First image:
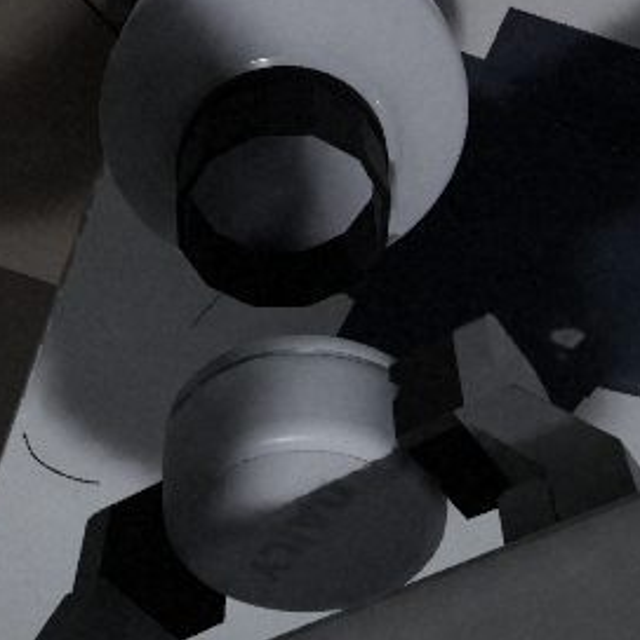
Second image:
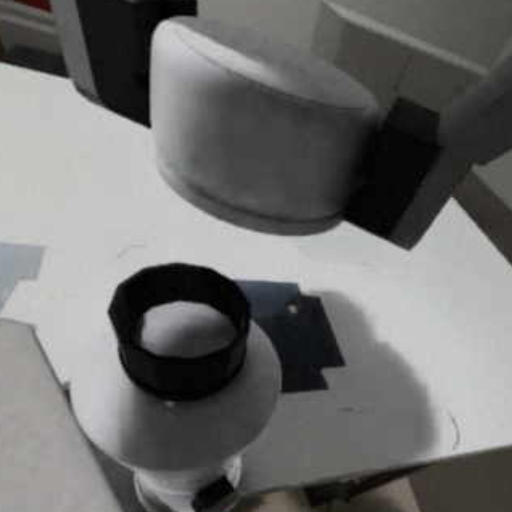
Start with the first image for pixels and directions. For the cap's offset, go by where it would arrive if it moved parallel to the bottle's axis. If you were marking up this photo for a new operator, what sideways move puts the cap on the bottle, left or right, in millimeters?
Left, 2 mm
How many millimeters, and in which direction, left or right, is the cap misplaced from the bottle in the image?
2 mm, right
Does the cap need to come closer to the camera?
Yes.
